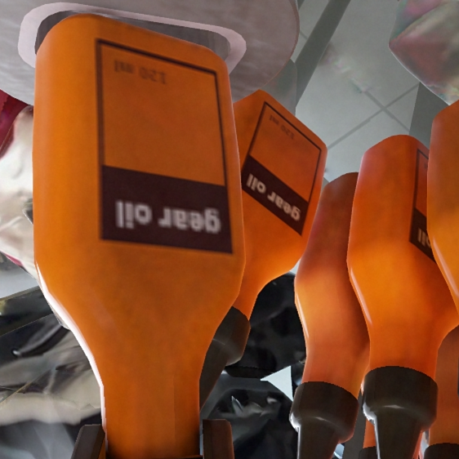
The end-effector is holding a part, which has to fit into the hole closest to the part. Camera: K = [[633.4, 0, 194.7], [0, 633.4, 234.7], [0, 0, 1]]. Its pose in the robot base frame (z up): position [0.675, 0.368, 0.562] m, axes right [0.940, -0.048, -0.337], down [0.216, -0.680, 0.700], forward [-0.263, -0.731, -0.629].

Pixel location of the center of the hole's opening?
(134, 51)
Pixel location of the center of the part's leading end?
(134, 55)
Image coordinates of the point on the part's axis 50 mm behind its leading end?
(141, 209)
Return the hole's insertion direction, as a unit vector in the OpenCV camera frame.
[-0.06, -0.96, 0.27]
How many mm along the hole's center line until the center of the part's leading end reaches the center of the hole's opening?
1.8 mm
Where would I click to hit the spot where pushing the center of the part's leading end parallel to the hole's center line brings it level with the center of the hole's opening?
(134, 50)
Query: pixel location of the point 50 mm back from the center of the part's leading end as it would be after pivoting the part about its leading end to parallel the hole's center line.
(140, 212)
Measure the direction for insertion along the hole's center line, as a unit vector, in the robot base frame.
[-0.33, 0.46, -0.82]
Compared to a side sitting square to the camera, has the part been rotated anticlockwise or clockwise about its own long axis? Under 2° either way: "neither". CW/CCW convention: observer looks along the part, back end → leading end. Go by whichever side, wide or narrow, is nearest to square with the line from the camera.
Clockwise
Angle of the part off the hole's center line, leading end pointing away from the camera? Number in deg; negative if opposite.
3
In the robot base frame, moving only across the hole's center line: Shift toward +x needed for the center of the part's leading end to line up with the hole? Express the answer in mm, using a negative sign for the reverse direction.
-0.3
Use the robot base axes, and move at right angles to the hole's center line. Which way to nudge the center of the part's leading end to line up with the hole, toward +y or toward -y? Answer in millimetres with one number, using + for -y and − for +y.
0.6
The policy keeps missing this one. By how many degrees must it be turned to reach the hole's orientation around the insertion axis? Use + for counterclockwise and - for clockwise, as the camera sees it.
11°
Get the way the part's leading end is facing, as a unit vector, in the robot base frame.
[-0.35, 0.41, -0.84]
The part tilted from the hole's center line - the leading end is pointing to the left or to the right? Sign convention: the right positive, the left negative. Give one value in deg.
0
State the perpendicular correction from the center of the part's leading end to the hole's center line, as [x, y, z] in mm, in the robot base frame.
[-0.3, -0.6, -0.2]
